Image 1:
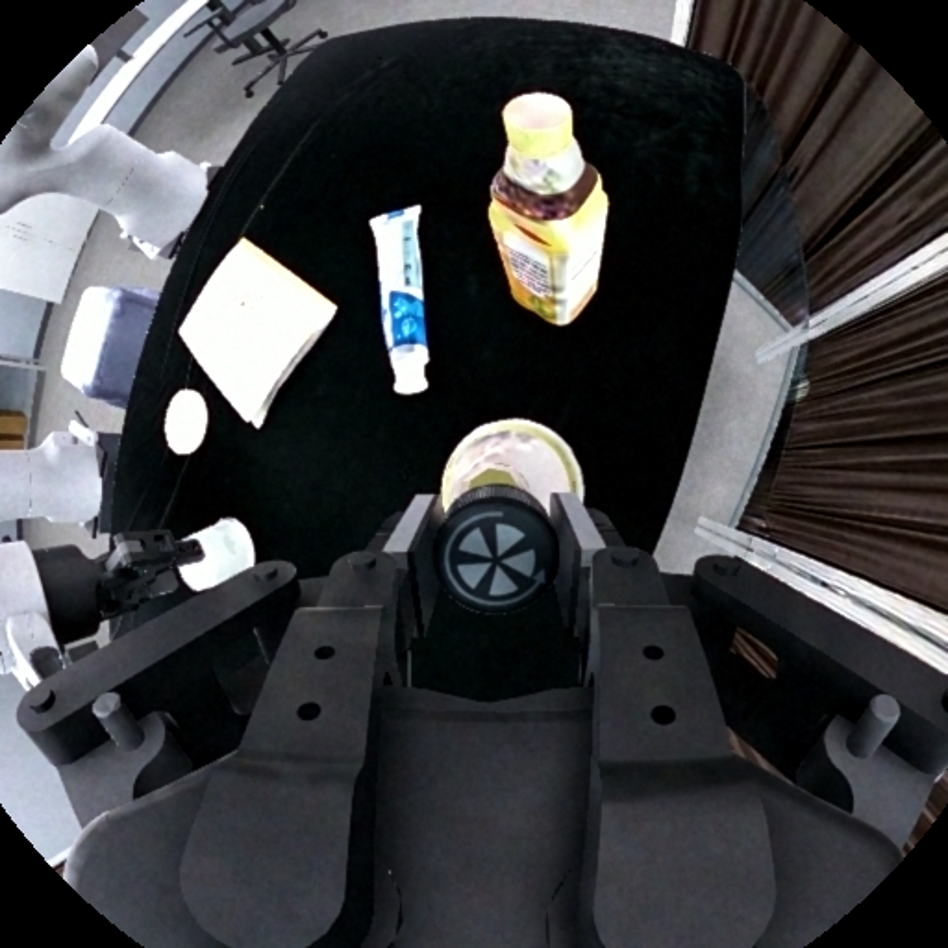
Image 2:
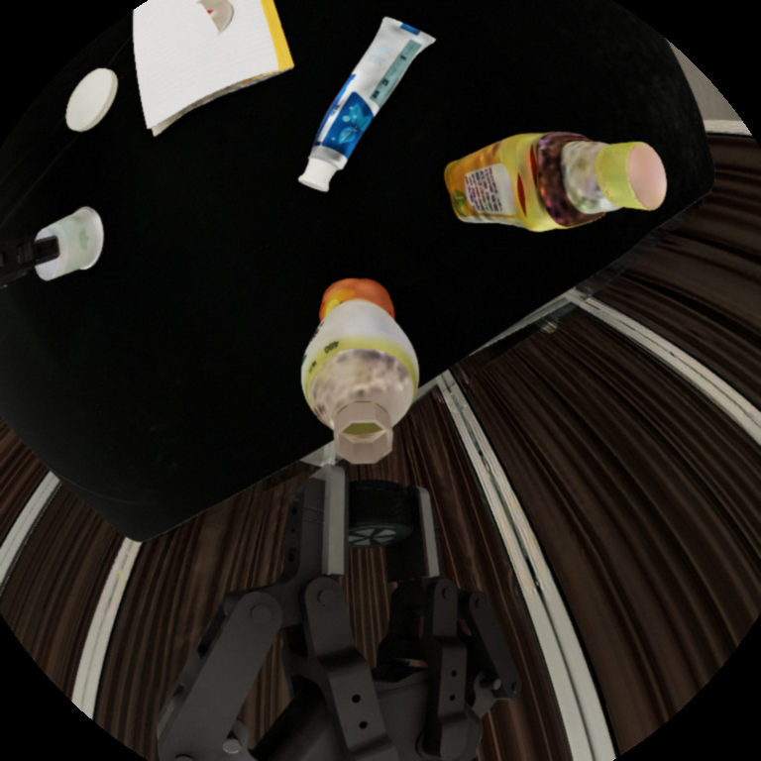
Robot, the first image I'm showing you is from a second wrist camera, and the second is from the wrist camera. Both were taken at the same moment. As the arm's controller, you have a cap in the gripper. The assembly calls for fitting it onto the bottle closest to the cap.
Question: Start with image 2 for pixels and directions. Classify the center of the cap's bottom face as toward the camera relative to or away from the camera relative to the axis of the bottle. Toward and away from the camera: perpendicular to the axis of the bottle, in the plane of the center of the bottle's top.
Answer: Away
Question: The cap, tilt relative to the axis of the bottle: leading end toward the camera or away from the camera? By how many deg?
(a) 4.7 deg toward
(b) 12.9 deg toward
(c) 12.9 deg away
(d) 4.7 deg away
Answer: b
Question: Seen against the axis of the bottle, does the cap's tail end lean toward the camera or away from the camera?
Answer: Away
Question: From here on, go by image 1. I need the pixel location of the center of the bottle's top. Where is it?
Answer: (489, 500)
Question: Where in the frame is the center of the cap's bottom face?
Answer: (496, 538)
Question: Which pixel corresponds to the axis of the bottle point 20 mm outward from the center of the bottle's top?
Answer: (476, 506)
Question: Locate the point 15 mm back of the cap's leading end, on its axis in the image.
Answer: (496, 559)
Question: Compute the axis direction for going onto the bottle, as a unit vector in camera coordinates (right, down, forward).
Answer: [0.21, -0.02, 0.98]
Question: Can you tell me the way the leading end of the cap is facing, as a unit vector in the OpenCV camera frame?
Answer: [0.06, -0.18, 0.98]
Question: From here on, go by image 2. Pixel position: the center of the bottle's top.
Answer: (363, 443)
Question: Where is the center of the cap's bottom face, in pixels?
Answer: (365, 498)
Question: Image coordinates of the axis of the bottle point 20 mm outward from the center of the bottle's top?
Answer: (365, 479)
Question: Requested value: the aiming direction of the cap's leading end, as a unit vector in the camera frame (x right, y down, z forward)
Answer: [-0.12, -0.68, 0.73]
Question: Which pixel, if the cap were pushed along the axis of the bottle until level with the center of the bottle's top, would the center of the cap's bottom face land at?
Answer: (363, 460)
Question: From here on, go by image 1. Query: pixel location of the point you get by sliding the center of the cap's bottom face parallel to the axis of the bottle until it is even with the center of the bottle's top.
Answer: (506, 527)
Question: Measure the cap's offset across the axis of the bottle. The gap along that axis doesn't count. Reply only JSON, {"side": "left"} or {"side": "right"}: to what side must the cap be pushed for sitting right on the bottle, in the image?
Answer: {"side": "left"}
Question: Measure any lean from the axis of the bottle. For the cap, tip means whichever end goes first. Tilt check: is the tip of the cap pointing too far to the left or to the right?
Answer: left
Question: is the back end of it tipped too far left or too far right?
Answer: right
